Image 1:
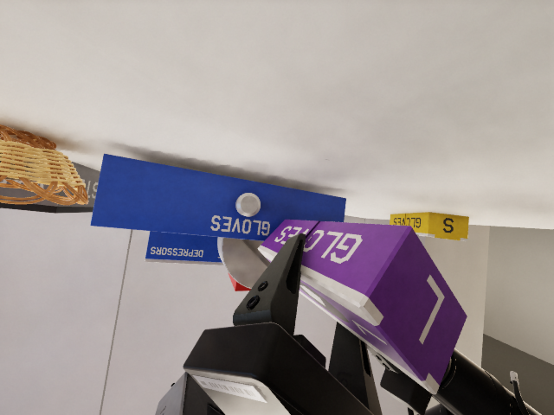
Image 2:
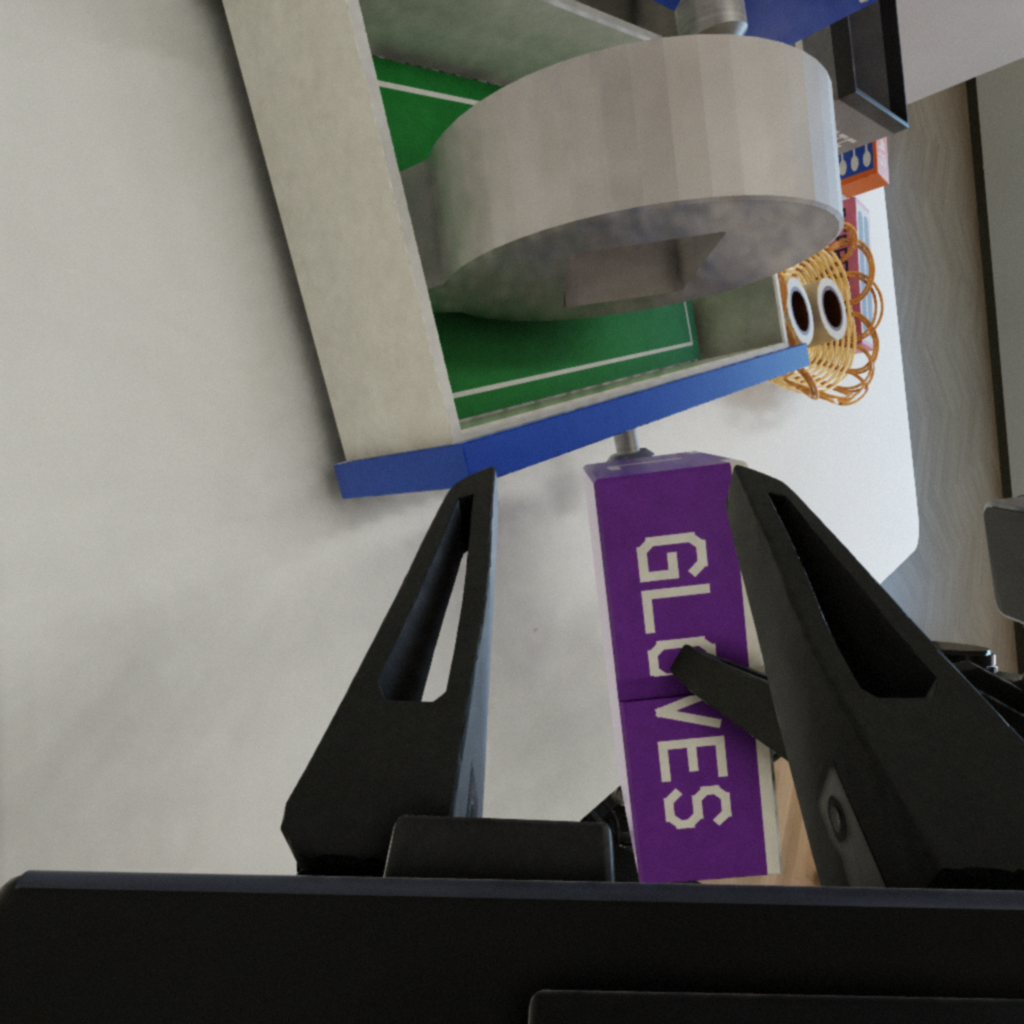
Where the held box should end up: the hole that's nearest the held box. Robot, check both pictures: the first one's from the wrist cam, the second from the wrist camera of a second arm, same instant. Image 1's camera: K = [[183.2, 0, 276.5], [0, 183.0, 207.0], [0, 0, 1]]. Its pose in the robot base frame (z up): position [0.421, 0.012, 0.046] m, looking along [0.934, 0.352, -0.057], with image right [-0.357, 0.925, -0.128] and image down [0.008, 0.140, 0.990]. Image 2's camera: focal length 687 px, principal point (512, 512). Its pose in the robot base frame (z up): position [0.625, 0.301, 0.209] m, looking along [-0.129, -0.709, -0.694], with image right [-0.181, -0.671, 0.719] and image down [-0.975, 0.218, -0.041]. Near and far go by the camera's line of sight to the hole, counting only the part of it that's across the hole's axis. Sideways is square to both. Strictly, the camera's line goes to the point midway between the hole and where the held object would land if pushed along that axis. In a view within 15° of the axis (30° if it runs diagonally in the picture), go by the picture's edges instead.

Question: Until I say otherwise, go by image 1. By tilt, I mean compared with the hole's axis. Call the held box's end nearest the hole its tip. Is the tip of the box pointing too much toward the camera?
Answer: No
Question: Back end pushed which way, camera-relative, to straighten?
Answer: Away from the camera.
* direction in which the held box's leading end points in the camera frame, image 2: [-0.13, -0.98, -0.12]
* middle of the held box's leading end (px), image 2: (652, 463)
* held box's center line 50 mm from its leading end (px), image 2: (667, 607)
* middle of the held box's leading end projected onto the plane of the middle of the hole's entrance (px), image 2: (631, 274)
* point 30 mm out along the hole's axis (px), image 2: (642, 367)
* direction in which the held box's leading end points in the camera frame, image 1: [-0.40, 0.04, 0.92]
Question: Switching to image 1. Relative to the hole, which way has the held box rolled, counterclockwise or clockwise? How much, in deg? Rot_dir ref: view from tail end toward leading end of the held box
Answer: 0 degrees
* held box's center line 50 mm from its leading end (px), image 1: (319, 267)
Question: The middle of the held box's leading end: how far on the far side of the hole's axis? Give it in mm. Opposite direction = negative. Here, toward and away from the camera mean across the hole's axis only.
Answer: 1
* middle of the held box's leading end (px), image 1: (291, 255)
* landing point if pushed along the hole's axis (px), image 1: (269, 244)
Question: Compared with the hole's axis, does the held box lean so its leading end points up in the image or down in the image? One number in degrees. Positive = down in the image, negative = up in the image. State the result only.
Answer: 1
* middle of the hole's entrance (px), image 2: (632, 275)
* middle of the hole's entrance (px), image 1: (268, 244)
